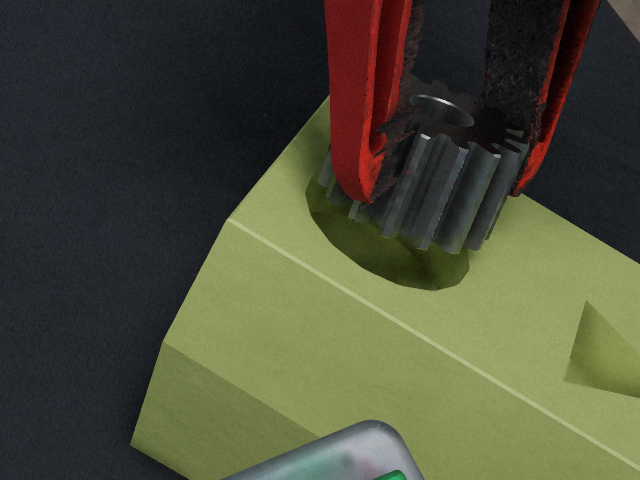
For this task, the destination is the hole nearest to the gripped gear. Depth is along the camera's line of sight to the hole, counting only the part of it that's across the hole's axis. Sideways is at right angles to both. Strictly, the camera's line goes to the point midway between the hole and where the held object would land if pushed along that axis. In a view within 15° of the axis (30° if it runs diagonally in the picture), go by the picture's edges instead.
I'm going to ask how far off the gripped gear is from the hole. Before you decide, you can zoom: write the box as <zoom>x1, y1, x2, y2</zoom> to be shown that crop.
<zoom>210, 80, 540, 410</zoom>
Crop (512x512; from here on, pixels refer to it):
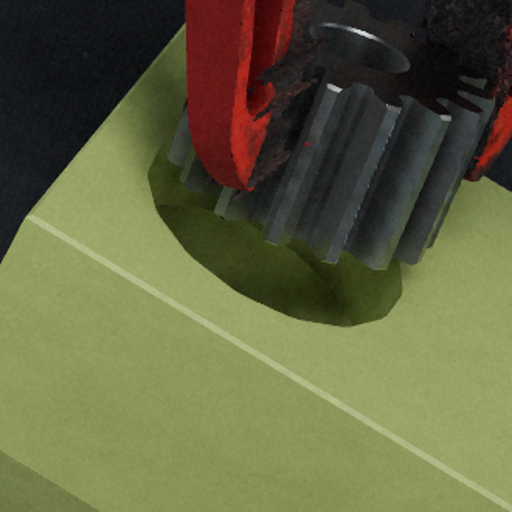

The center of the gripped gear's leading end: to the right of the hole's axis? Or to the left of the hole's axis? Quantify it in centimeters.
0.05 cm right

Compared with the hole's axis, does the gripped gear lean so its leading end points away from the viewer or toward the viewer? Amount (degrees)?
7.7° toward

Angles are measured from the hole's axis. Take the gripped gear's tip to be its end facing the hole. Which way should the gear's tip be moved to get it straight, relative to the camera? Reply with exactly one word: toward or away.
away

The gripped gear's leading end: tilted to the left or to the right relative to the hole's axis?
Right

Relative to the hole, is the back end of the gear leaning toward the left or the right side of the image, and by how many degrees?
Toward the left side, 8.9 degrees
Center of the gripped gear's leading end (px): (299, 196)
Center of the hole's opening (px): (277, 226)
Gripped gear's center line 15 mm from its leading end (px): (334, 109)
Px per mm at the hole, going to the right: 6.6
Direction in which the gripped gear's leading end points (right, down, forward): [-0.32, 0.85, 0.41]
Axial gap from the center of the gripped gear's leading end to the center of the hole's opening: 0.66 cm
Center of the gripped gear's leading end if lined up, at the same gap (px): (297, 194)
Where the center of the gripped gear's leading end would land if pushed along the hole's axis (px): (279, 228)
